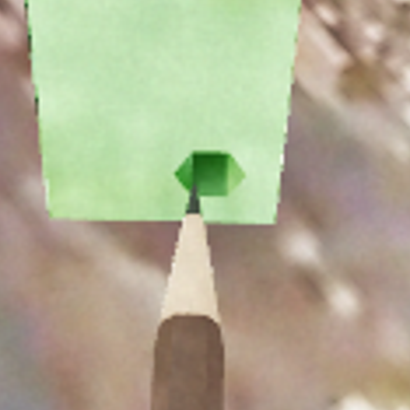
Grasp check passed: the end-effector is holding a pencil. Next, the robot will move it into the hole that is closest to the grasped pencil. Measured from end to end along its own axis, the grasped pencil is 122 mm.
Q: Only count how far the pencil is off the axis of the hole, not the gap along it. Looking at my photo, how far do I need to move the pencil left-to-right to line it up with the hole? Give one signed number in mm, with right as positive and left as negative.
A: +1.7 mm
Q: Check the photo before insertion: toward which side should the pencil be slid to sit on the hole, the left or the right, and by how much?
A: The right, 1.7 mm
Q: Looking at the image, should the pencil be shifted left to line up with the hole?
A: No
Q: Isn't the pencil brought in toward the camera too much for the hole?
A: Yes
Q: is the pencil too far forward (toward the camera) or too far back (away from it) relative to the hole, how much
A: too far forward, 1.8 mm
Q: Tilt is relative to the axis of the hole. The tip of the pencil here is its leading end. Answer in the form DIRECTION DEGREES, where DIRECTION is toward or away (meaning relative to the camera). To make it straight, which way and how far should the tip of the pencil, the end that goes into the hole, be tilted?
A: away 14.9
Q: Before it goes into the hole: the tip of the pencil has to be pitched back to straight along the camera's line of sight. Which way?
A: Away from the lens
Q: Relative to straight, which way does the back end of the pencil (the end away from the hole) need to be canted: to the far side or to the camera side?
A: Camera side
